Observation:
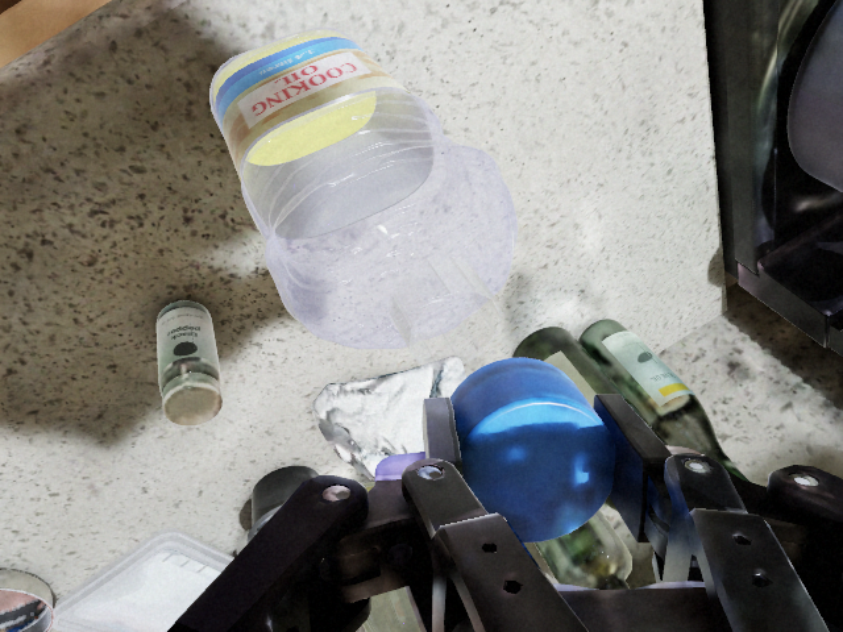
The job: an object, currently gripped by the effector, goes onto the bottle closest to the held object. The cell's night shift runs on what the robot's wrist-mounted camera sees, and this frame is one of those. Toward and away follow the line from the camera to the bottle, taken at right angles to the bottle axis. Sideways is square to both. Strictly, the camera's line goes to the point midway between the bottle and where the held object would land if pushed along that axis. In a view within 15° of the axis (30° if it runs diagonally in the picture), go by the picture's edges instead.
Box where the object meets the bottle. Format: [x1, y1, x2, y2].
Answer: [260, 160, 620, 520]
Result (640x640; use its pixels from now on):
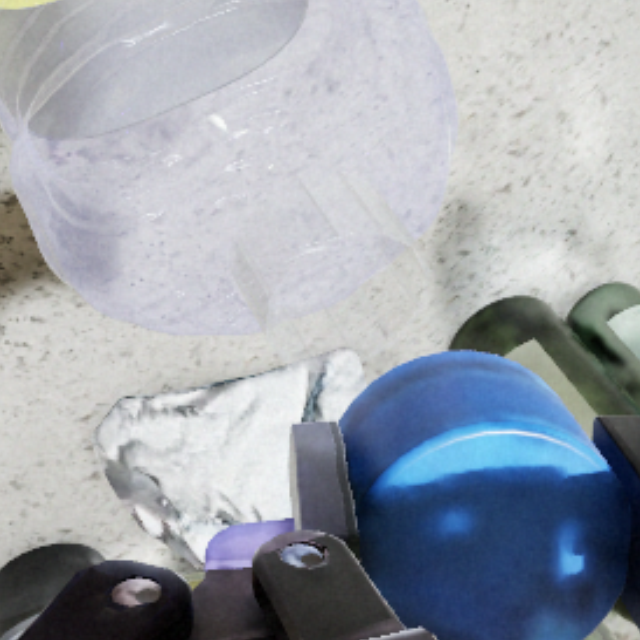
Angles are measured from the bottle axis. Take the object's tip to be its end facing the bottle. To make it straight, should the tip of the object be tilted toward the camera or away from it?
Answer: The tip should be tilted 25° toward the camera.
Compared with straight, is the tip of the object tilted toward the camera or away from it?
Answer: The tip is tilted 25° away from the camera.
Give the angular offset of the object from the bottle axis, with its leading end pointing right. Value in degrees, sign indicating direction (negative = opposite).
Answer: 5
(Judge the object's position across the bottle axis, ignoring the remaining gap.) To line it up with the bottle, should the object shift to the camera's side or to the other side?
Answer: the other side
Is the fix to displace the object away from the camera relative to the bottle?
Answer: Yes
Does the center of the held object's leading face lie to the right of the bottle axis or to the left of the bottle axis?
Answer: Left
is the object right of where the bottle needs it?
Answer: no
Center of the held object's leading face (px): (449, 466)
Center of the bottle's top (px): (349, 304)
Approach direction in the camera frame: [-0.35, -0.59, 0.73]
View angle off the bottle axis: 46°
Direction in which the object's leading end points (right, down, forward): [-0.07, -0.33, 0.94]
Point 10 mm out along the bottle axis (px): (370, 335)
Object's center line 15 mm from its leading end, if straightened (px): (495, 536)
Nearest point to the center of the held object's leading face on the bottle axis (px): (464, 479)
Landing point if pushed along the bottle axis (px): (335, 290)
